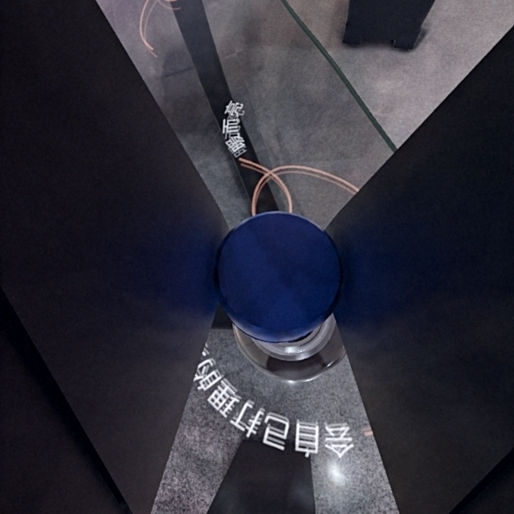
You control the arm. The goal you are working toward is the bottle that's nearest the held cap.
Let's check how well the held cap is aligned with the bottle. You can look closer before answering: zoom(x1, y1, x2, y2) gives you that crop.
zoom(160, 160, 400, 400)
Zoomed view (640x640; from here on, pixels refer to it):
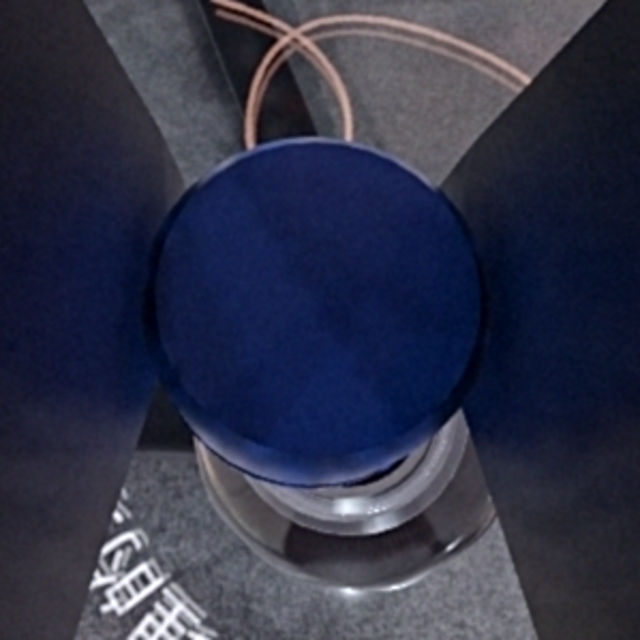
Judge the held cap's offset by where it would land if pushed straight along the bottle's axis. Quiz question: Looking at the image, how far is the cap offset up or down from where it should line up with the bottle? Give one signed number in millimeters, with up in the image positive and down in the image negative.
+6.2 mm
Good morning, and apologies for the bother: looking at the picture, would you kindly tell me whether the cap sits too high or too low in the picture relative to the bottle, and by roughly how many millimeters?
Too high, by 6.2 mm
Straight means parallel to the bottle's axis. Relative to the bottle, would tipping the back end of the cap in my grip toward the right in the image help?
No
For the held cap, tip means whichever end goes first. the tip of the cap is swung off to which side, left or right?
left
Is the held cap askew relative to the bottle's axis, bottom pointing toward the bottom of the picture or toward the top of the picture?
down
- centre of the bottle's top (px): (340, 400)
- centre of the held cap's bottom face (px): (306, 338)
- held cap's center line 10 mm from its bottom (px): (311, 315)
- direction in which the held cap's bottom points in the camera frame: [0.01, 0.31, 0.95]
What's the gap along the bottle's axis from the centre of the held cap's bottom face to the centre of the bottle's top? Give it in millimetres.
Can't tell exactly when looking along the axis: roughly 4 to 15 mm. A look from the side would help.
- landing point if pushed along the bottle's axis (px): (312, 347)
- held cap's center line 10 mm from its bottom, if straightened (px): (298, 324)
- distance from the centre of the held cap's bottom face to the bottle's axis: 6.9 mm
